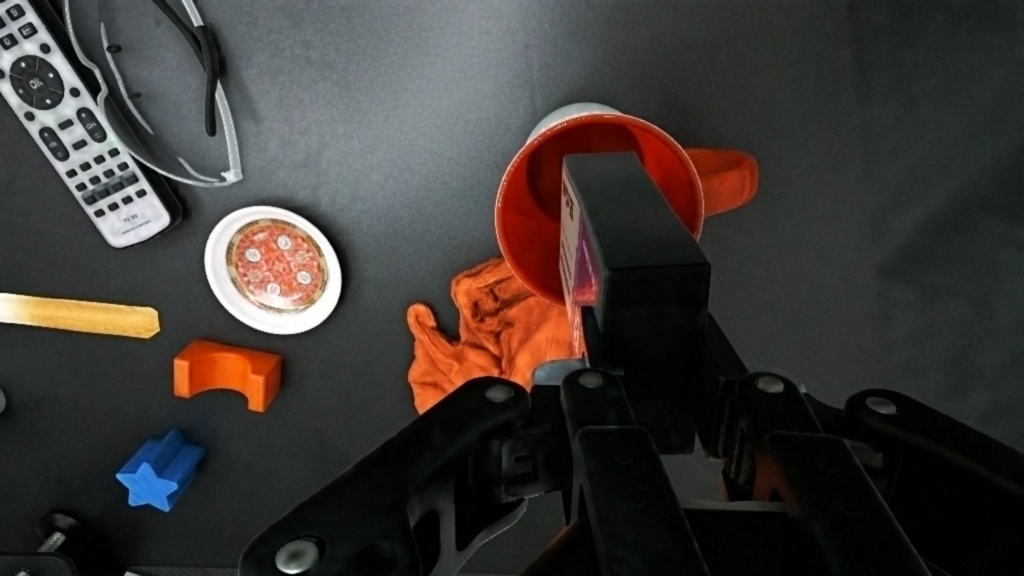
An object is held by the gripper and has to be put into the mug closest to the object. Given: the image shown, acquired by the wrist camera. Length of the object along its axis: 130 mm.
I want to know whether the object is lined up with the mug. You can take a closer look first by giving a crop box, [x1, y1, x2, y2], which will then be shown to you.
[420, 10, 810, 400]
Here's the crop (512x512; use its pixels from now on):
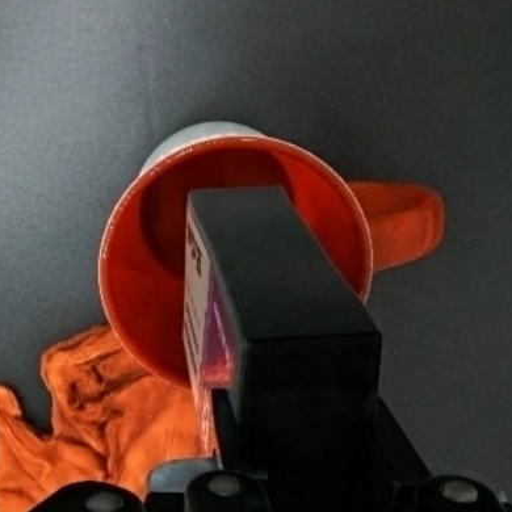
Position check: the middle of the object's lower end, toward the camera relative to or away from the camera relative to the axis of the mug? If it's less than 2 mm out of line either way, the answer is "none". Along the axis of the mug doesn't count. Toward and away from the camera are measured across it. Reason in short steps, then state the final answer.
Leading end at [229, 266], mug at [234, 275]
Gap along the axis ≈ 0.6 mm
Pushed straight in, it lands at [229, 266]
Its miss has a component of 10.6 px toward the camera
Scale that way ≈ 2.89 px/mm
Offset = 10.6 / 2.89 = 3.7 mm
So: toward
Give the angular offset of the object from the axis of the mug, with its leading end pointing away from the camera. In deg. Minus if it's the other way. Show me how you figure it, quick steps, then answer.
If it were straight, the object would be seen about 17° from end-on
It's seen about 18° from end-on
Its rear end leans 18 - 17 = 1° away from the camera, so its leading end points toward the camera
So: -1
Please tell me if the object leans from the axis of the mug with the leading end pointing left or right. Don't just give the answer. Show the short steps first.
Leading end at [229, 266]
50 mm back along its center line: [249, 320]
If it were straight, that would be at [243, 318]
The difference has a component of 5.5 px right
At about 3.7 px/mm, that's 5.5 / 3.7 = 1.5 mm
Its rear end leans asin(1.5 / 50) = 2° that way, so its leading end points left
So: left
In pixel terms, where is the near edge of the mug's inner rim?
[200, 152]
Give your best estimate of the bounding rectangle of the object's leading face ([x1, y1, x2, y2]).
[181, 184, 281, 343]
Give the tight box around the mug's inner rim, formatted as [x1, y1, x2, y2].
[109, 146, 363, 389]
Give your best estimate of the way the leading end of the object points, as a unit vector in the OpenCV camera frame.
[0.01, -0.40, 0.92]
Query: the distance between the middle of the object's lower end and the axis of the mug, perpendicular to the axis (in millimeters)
3.7
